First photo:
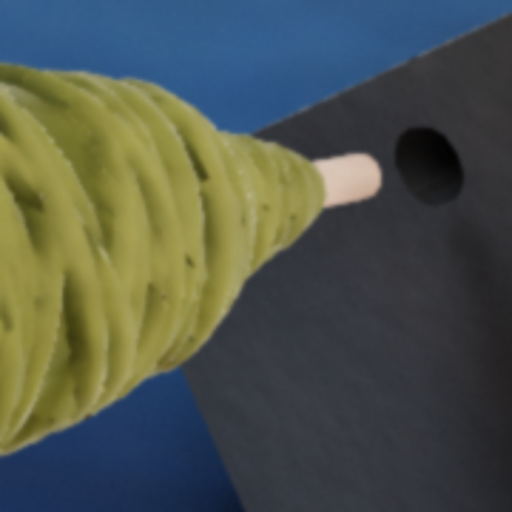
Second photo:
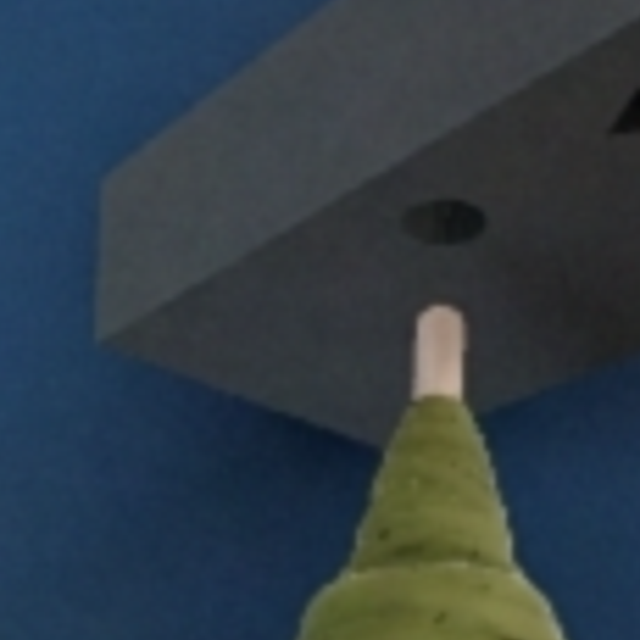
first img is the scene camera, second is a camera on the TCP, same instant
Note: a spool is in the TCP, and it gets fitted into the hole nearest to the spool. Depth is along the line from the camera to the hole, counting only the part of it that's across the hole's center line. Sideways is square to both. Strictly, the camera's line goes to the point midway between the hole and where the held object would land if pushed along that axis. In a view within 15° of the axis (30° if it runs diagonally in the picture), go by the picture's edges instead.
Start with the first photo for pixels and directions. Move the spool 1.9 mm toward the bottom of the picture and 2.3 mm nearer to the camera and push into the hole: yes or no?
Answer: No. That move goes the wrong way. Swing the spool's back end 9° toward the bottom of the picture and 10° further from the camera, pivoting on its leading end. Shift the spool 1.9 mm toward the bottom of the picture and 2.3 mm further from the camera. Then push it straight in.
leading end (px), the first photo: [365, 175]
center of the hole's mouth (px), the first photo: [428, 166]
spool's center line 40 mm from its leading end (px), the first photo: [81, 233]
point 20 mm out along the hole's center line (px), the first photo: [294, 233]
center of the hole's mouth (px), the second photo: [443, 223]
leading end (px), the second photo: [440, 318]
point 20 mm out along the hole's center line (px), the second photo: [435, 430]
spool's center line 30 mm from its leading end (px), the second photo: [429, 610]
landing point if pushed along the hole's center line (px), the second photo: [445, 206]
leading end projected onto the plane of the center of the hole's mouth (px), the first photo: [435, 140]
